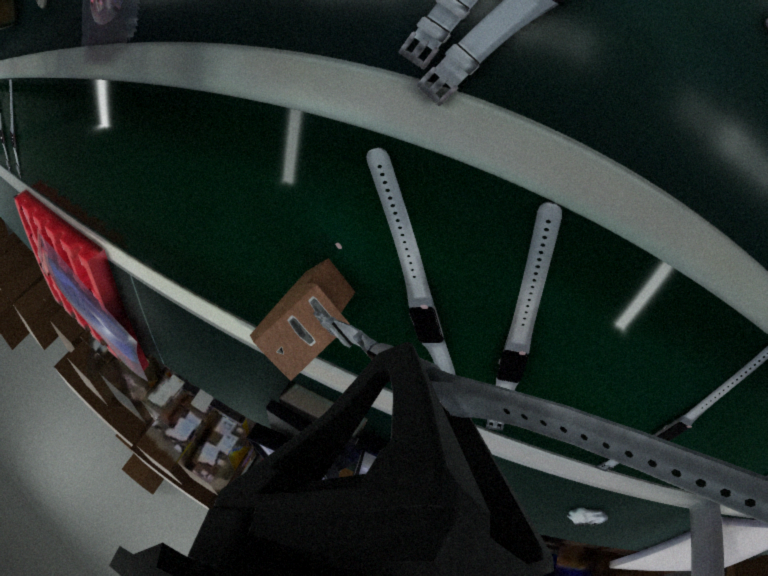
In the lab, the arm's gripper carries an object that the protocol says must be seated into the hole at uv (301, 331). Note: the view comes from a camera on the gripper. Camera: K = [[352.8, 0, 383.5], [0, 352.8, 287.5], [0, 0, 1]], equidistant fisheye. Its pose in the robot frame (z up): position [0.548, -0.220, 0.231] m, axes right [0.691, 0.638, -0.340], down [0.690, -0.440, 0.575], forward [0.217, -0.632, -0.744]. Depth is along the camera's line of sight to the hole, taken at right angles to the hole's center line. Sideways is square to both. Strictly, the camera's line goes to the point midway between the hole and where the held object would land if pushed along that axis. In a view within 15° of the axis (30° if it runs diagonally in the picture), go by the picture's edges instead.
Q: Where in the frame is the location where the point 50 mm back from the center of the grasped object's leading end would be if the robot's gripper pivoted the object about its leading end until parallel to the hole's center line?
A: [348, 334]

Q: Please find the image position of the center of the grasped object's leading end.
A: [322, 323]

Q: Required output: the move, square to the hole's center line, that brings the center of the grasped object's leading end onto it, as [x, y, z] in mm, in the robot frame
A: [-1.9, -7.1, 11.6]

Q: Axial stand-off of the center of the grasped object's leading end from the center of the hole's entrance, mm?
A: Unclear at this size: about 0 to 26 mm. A closer look would settle it.

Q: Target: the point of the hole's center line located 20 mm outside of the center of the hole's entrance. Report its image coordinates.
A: [308, 336]

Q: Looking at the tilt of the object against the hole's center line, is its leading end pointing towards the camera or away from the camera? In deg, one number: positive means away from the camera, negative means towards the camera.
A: -2

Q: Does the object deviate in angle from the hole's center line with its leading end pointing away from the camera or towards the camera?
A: towards

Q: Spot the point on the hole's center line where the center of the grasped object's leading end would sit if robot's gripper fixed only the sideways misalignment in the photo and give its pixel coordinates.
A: [307, 335]

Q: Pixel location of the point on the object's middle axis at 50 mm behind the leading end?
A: [350, 337]

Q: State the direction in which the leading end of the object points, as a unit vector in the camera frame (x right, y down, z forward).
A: [-0.46, -0.07, 0.88]

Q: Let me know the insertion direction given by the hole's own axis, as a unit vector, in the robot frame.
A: [-0.15, -0.83, -0.53]

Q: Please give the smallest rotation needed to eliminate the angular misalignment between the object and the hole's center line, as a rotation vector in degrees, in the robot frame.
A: [0, -1, 2]

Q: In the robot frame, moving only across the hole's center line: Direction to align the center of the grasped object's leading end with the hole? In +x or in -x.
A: -x

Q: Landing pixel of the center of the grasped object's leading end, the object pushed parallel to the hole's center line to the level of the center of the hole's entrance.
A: [315, 319]

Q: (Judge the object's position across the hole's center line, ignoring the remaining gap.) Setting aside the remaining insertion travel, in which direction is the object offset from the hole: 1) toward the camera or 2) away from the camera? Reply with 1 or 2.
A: 2

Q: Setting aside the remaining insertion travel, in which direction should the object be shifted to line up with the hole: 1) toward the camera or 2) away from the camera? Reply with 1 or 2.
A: 1

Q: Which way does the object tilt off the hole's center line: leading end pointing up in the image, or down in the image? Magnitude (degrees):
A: up, 1°
